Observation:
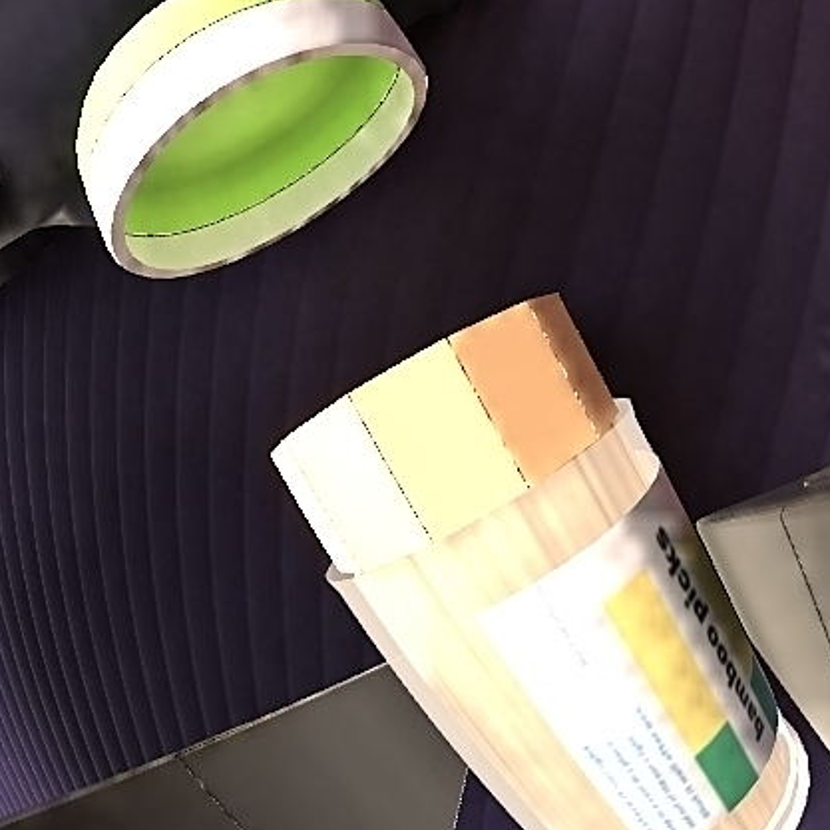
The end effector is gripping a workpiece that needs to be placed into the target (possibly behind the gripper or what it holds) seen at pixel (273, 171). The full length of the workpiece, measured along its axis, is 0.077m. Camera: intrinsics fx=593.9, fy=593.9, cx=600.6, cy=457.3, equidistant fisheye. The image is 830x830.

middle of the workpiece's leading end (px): [413, 372]
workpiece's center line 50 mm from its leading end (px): [603, 692]
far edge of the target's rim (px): [302, 221]
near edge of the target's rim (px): [229, 93]
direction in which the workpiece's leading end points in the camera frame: [-0.46, -0.86, -0.21]
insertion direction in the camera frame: [-0.51, -0.83, -0.22]
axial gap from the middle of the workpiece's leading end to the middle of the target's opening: 32 mm
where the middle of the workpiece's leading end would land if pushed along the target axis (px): [293, 166]
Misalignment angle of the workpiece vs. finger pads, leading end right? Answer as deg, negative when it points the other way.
0
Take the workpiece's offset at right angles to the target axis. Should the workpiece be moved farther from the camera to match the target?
No
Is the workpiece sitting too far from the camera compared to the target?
Yes
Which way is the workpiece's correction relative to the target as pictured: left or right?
Left
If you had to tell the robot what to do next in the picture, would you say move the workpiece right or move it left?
I'd say move it left.
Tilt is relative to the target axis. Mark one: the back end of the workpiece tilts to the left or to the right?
left
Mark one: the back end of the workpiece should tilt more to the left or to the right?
right
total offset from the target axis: 3 mm
